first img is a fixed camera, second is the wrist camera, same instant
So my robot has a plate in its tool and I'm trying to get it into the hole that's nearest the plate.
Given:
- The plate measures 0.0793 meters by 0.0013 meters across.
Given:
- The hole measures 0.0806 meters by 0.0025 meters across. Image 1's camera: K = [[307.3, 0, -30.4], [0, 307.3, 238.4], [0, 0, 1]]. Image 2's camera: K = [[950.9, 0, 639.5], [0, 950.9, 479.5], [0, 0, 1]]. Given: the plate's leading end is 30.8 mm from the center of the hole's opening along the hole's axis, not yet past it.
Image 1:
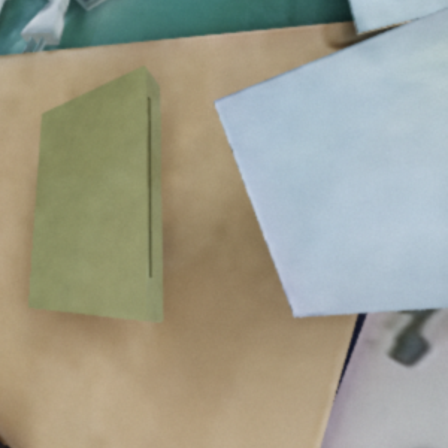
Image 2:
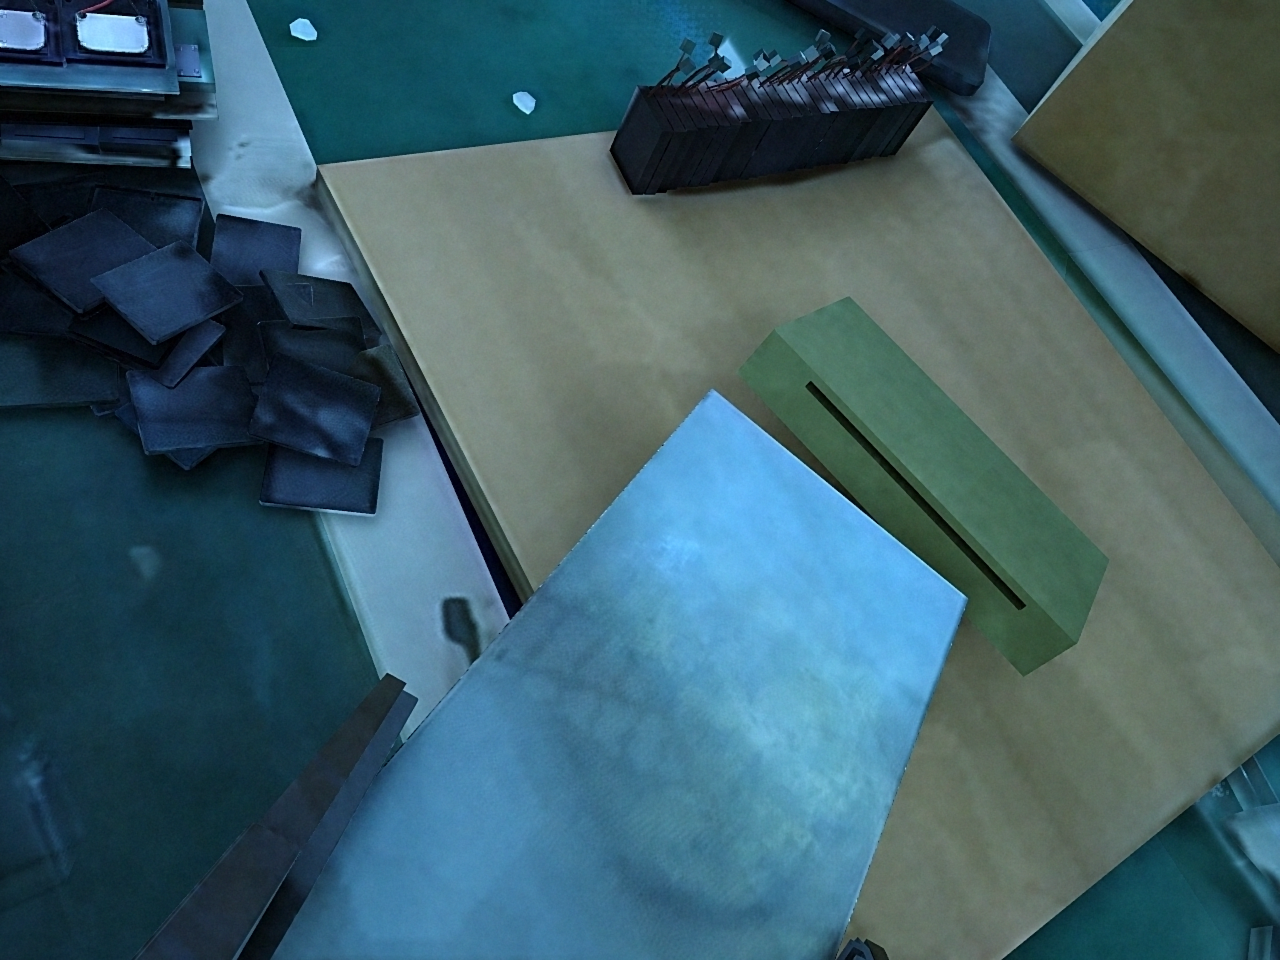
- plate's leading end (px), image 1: [248, 196]
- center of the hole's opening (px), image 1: [149, 182]
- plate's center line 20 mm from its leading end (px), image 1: [336, 175]
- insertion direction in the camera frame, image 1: [-0.65, 0.08, 0.76]
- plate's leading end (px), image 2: [838, 494]
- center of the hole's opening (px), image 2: [912, 493]
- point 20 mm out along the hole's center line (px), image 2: [887, 519]
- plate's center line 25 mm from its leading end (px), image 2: [801, 557]
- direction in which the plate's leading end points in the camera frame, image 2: [0.47, -0.55, 0.69]
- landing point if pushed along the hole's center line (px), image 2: [881, 456]
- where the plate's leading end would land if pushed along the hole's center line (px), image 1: [149, 210]
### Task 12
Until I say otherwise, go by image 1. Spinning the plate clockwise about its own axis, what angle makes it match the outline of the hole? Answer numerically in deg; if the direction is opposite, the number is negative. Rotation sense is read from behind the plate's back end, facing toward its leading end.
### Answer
+1
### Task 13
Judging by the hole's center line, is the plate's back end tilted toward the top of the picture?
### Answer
yes
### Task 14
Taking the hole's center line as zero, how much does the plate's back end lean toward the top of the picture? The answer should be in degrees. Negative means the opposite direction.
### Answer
+7
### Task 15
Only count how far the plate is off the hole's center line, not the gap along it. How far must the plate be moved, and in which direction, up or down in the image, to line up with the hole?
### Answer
11.4 mm up
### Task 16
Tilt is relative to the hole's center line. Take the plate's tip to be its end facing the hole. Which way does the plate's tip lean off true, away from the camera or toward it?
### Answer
Toward
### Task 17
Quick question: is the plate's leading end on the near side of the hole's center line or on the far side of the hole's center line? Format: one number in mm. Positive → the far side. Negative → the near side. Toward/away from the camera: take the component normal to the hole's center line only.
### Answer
-5.1
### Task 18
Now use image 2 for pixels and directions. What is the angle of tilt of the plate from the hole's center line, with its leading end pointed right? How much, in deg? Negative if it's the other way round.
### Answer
-3
